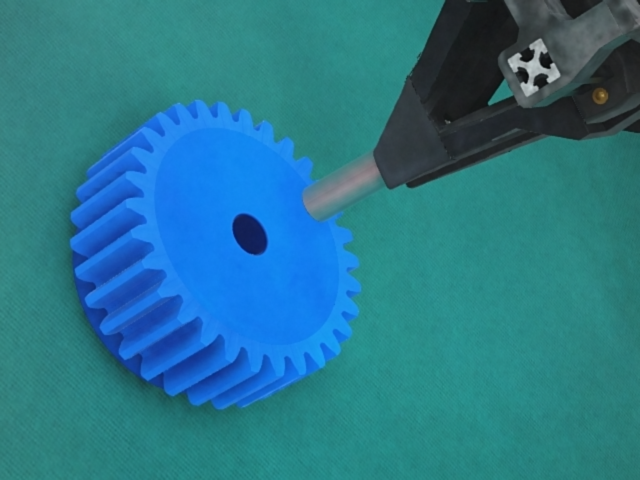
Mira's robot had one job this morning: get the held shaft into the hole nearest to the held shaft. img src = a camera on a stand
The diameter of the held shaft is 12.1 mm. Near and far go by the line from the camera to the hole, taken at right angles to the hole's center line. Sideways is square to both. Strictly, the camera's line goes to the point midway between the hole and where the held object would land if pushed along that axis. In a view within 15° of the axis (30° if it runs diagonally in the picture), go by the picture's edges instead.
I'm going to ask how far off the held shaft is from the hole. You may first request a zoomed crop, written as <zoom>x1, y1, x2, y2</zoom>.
<zoom>230, 130, 430, 330</zoom>
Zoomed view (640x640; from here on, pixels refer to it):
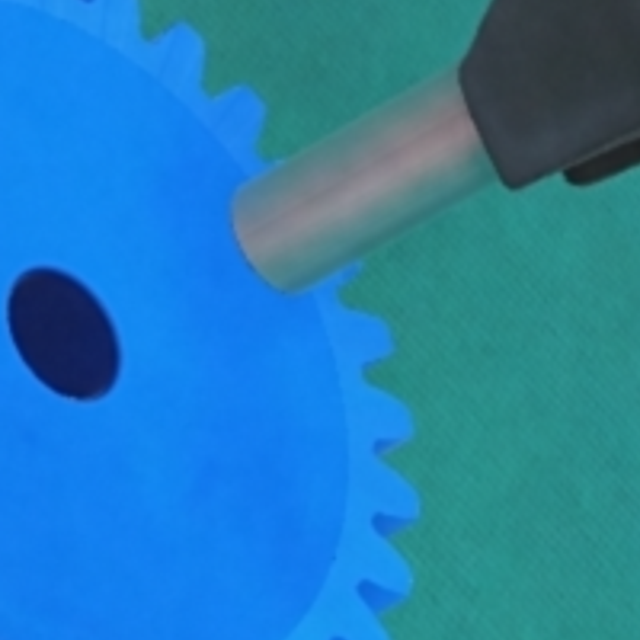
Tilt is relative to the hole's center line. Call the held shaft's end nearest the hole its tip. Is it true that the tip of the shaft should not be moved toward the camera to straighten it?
Yes
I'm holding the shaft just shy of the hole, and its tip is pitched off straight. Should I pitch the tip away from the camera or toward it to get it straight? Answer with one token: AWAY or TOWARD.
AWAY
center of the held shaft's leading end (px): (269, 240)
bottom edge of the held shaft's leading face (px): (300, 294)
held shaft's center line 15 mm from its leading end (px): (386, 174)
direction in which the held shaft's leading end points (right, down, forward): [-0.75, 0.42, 0.51]
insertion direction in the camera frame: [-0.66, 0.40, 0.64]
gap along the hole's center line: 0.0295 m
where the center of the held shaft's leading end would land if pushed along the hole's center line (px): (77, 361)
